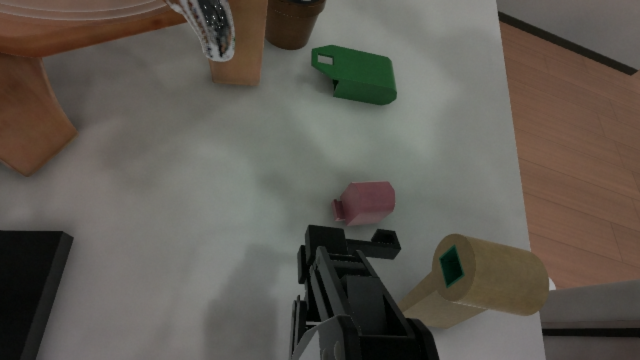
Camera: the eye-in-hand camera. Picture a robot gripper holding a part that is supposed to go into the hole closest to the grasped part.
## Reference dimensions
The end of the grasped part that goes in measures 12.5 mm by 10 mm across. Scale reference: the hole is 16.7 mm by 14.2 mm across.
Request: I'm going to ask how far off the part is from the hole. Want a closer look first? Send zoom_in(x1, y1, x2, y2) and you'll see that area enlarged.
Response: zoom_in(320, 180, 480, 340)
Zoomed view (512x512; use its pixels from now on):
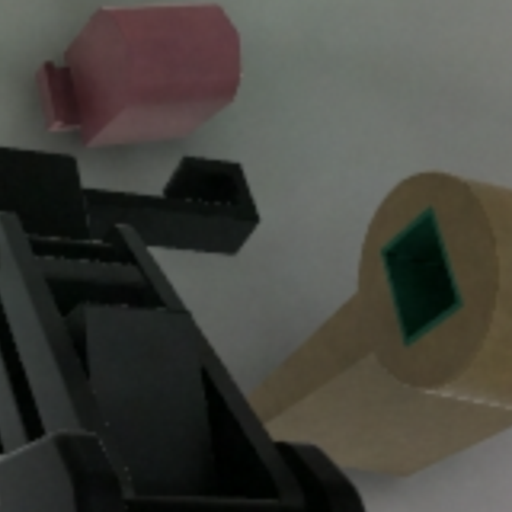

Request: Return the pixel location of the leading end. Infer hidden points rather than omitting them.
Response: [238, 208]

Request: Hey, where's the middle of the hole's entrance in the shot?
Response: [418, 275]

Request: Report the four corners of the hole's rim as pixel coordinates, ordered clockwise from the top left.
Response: [384, 253], [430, 213], [457, 302], [407, 339]

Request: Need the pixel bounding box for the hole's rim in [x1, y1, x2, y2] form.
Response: [384, 213, 457, 339]

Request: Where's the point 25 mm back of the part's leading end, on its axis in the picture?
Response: [103, 192]

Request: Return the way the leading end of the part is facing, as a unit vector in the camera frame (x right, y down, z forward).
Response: [0.96, 0.16, 0.24]

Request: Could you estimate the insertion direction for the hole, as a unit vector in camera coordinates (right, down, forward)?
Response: [0.96, 0.24, 0.15]

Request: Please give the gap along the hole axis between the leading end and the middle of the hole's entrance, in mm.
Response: 33.8 mm

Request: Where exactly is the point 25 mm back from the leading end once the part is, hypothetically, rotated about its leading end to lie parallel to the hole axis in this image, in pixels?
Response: [101, 177]

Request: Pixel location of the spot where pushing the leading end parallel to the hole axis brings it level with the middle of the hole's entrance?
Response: [413, 248]

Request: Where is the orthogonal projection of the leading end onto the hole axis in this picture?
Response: [240, 236]

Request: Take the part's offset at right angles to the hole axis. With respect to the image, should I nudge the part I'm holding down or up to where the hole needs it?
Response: down

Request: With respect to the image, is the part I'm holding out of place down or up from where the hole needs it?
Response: up
